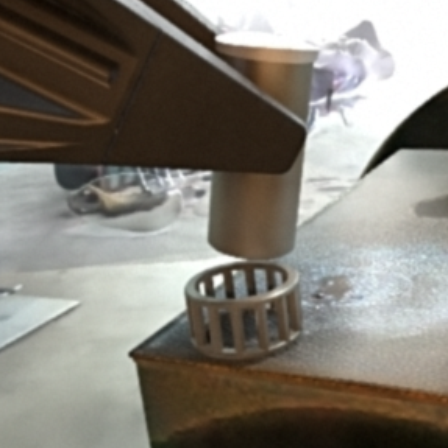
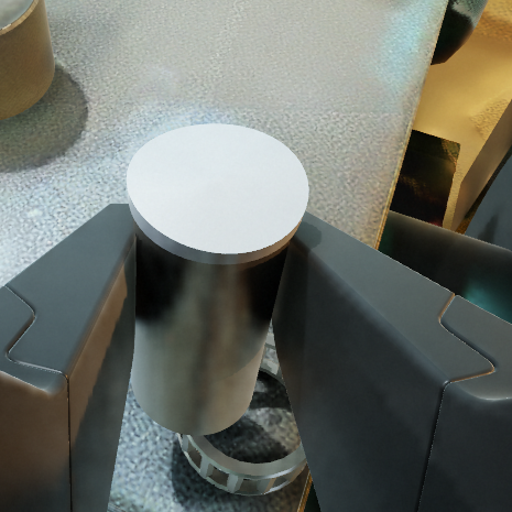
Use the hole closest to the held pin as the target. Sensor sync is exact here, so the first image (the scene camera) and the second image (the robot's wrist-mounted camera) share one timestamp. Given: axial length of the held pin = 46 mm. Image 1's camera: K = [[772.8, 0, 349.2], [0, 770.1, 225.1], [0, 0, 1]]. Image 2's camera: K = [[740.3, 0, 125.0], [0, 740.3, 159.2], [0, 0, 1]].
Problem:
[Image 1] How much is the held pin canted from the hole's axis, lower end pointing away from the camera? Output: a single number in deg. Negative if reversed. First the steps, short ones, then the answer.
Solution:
If it were straight, the held pin would be seen about 71° from end-on
It's seen about 68° from end-on
Its top leans 71 - 68 = 3° closer to the camera, so its lower end points farther from the camera
=> 3

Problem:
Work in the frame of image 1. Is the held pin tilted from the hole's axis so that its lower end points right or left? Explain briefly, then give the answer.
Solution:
Lower end at (251, 244)
30 mm back along its center line: (262, 114)
If it were straight, that would be at (236, 113)
The difference has a component of 25.4 px right
At about 4.68 px/mm, that's 25.4 / 4.68 = 5.4 mm
Its top leans asin(5.4 / 30) = 10° that way, so its lower end points left
=> Left

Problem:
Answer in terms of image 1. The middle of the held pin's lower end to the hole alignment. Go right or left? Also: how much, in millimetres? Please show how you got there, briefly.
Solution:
Lower end at (251, 244), hole at (241, 279)
Gap along the axis ≈ 4.6 mm
Pushed straight in, it lands at (253, 262)
Its miss has a component of 13.5 px right
Scale that way ≈ 4.52 px/mm
Offset = 13.5 / 4.52 = 3.0 mm
=> 3.0 mm left

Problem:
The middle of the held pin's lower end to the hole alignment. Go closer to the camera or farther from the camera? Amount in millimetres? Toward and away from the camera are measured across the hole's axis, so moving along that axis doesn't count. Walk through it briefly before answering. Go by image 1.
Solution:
Image 1: lower end at (251, 244), hole at (241, 279)
Image 2: lower end at (192, 378), hole at (251, 398)
Let g be the gap along the axis, d the offset away from image 1's camera, and s the offset to the right in image 1
s ≈ 3.0 mm
In image 1 it looks 7.8 mm out along the axis: 0.93 g + 0.36 d = 7.8
In image 2 it looks -9.9 mm across the axis (right is positive): -0.87 d - 0.5 s = -9.9
Solving: g = 4.6 mm, d = 9.7 mm
=> 9.7 mm closer
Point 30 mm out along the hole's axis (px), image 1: (225, 144)
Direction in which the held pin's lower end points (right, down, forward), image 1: [-0.12, 0.94, 0.33]
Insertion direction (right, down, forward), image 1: [0.07, 0.95, 0.31]
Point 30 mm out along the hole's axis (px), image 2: (276, 326)
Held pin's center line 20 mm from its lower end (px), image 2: (201, 306)
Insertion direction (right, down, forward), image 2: [0.03, 0.58, 0.81]
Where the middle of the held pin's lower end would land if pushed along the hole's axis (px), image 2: (190, 388)
